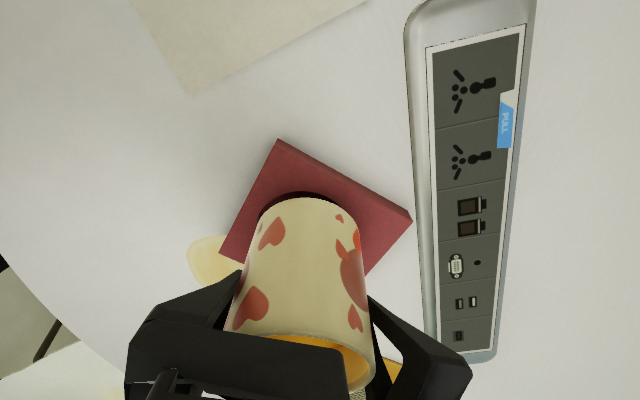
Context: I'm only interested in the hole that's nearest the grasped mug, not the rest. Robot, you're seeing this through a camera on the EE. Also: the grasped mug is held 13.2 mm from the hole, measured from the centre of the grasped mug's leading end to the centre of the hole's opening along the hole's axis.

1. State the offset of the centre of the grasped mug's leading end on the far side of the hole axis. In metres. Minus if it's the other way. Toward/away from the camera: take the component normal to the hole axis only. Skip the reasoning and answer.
-0.0082
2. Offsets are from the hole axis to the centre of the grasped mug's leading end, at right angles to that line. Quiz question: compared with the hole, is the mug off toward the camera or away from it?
Toward it
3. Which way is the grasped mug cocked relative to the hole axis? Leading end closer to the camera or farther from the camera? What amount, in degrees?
Closer, 10°
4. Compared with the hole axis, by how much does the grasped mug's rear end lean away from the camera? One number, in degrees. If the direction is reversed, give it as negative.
10
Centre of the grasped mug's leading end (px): (307, 236)
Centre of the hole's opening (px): (303, 234)
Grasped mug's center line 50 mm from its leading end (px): (302, 291)
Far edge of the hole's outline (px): (299, 271)
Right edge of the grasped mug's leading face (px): (357, 241)
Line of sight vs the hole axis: 35°
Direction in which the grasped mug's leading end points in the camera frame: [0.03, -0.62, 0.79]
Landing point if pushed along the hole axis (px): (308, 226)
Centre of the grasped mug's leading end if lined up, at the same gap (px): (302, 243)
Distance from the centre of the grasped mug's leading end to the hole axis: 0.0090 m
